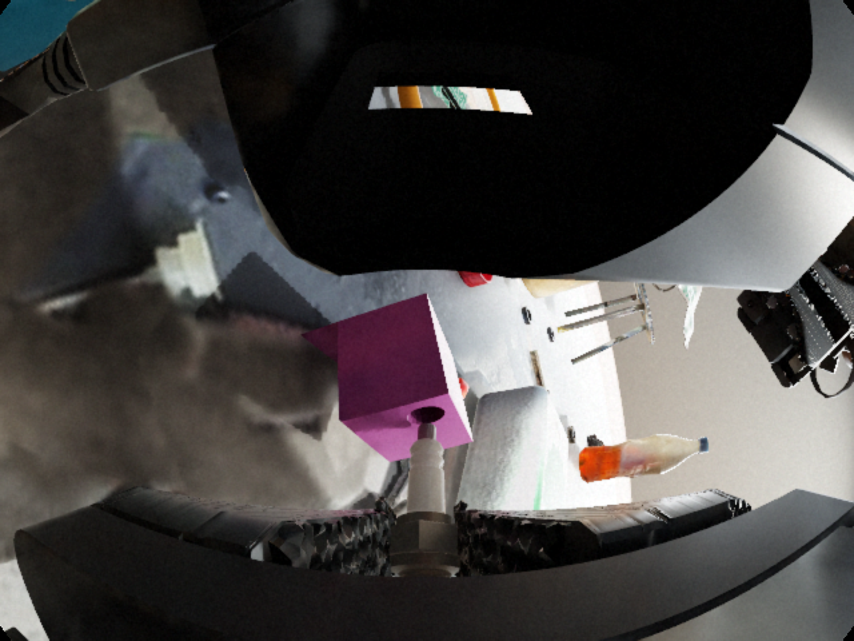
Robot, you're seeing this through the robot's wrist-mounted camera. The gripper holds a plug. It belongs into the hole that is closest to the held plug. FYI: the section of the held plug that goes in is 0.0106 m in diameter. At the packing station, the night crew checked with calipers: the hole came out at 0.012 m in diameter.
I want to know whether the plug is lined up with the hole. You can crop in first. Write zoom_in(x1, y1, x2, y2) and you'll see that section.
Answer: zoom_in(350, 390, 520, 560)
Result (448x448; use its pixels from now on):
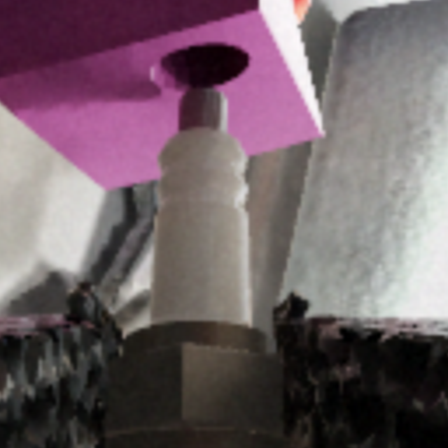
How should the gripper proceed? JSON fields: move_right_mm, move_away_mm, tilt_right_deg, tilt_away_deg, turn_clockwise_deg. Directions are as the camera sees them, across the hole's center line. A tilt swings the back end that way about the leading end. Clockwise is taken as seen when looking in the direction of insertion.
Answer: {"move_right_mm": 0.3, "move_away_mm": -4.5, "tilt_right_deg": 9, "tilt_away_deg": 9, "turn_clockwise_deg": 0}
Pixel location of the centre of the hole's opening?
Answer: (200, 68)
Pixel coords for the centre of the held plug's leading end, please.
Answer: (203, 97)
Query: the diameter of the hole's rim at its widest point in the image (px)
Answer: 102
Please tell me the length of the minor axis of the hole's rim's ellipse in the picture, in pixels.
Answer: 45
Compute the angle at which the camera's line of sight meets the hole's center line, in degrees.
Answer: 63
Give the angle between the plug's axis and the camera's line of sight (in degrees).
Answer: 56
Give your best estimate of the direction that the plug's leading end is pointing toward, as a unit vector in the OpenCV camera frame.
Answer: [0.01, -0.64, 0.77]
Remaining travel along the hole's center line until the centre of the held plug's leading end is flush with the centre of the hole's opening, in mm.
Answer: 1.9 mm
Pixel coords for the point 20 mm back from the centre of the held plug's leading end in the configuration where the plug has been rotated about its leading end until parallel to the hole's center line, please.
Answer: (230, 252)
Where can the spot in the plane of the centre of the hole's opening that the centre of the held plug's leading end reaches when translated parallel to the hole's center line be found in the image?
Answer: (200, 84)
